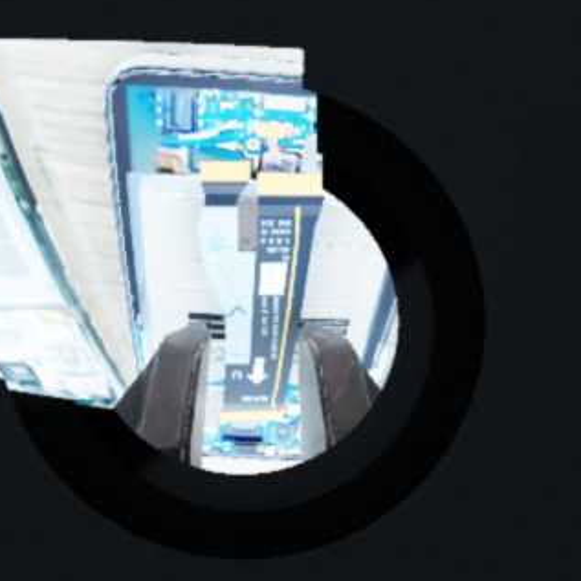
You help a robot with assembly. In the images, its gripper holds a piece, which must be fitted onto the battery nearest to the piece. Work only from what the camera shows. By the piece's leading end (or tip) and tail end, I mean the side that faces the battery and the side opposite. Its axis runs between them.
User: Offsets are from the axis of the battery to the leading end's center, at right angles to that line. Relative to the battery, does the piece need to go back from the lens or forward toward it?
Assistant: Back from the lens, 4.4 mm.
